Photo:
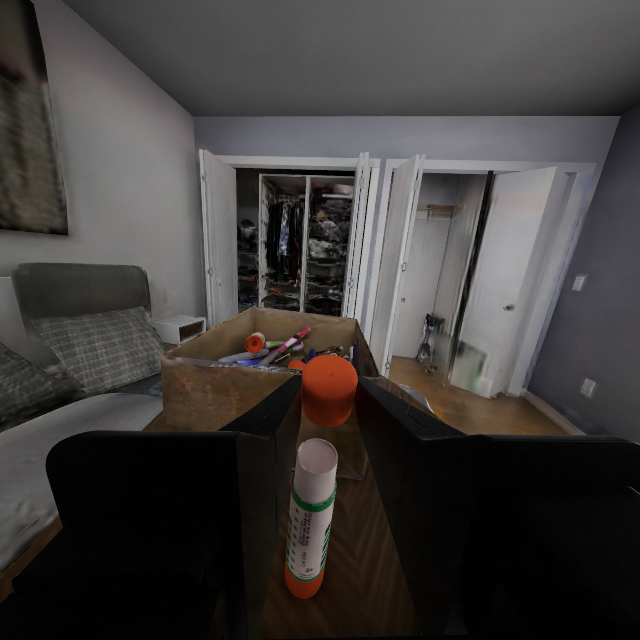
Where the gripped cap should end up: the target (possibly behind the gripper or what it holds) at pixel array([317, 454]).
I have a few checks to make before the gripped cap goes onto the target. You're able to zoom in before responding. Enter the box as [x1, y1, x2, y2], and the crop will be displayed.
[230, 340, 410, 520]
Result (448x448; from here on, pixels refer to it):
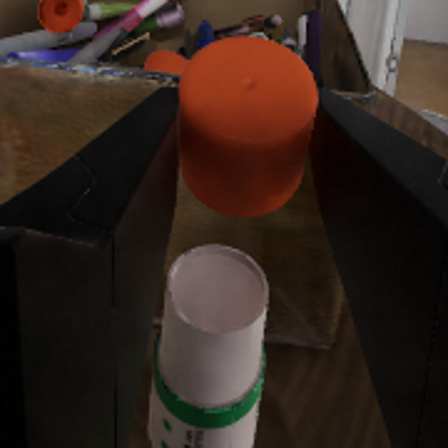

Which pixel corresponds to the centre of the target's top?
(217, 284)

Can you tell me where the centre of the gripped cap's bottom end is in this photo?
(241, 155)

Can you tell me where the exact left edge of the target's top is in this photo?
(166, 276)

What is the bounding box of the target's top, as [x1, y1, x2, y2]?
[165, 244, 268, 333]

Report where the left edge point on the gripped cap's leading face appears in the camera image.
(179, 147)

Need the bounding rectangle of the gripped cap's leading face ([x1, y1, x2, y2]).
[178, 104, 303, 217]

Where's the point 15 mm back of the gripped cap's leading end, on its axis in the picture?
(245, 111)

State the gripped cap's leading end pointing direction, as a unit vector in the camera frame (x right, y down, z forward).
[-0.04, 0.80, 0.60]

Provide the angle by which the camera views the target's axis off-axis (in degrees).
44

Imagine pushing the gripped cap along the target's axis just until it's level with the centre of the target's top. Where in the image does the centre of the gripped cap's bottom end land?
(225, 285)

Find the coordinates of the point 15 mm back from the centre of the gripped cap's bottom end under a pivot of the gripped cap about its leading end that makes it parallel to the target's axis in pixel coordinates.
(249, 91)

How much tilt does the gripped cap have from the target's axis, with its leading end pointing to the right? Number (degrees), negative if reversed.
1

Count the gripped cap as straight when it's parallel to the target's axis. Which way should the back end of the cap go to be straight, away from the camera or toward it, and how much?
Away from the camera, 22 degrees.

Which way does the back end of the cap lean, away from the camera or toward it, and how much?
Toward the camera, 22 degrees.
